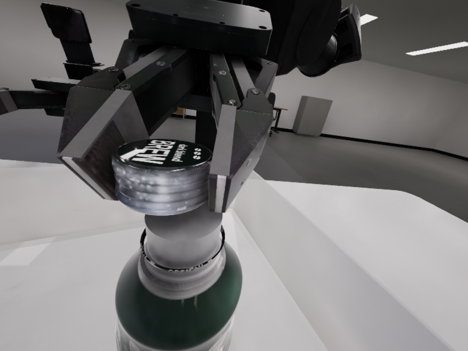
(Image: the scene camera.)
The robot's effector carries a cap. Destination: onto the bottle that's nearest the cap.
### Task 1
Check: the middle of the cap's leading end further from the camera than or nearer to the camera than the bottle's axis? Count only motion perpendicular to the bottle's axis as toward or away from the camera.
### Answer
Further
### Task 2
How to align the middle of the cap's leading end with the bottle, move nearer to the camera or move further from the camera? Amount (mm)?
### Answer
3.8 mm nearer
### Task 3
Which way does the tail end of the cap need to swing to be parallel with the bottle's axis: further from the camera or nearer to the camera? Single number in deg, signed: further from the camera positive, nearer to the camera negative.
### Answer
-1.1
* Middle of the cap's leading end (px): [169, 189]
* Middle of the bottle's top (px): [186, 211]
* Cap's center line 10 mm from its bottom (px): [168, 168]
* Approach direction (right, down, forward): [-0.15, 0.89, 0.43]
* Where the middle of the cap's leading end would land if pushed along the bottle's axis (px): [169, 207]
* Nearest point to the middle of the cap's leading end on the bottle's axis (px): [186, 194]
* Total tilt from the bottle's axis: 1.1 degrees
